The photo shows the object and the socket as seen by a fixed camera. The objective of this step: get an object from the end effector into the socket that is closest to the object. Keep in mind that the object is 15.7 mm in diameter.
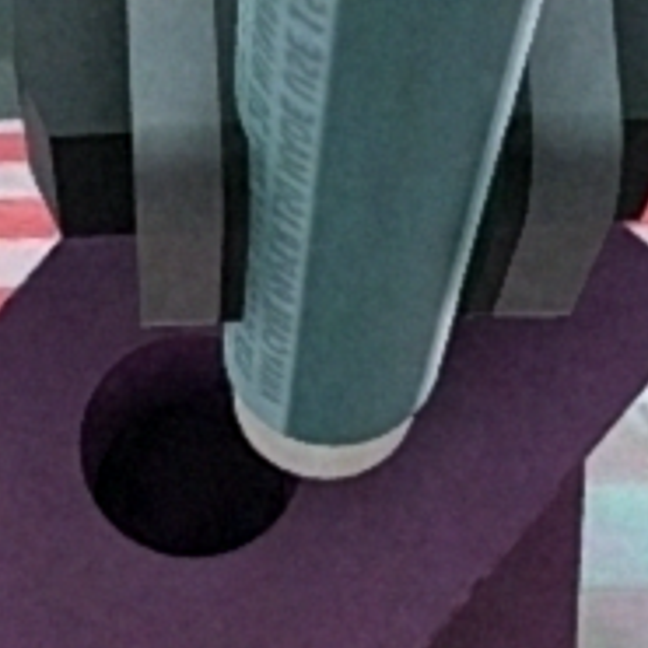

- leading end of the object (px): (323, 399)
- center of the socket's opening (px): (192, 445)
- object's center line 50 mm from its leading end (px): (379, 49)
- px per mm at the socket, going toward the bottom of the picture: 12.2
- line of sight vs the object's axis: 23.2 degrees
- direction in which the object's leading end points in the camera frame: [0.04, 0.35, 0.94]
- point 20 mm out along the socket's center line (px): (194, 405)
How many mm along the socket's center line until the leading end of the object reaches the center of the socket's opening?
Hard to tell from nearly end-on: about 0 to 10 mm. A side view would help.
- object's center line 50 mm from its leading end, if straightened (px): (389, 248)
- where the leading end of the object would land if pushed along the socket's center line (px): (317, 414)
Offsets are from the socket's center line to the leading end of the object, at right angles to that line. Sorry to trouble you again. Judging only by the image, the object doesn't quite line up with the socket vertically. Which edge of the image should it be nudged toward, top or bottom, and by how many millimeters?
Bottom, 3 mm
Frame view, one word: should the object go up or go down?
down
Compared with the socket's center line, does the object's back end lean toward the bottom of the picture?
no
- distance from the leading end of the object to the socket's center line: 10 mm
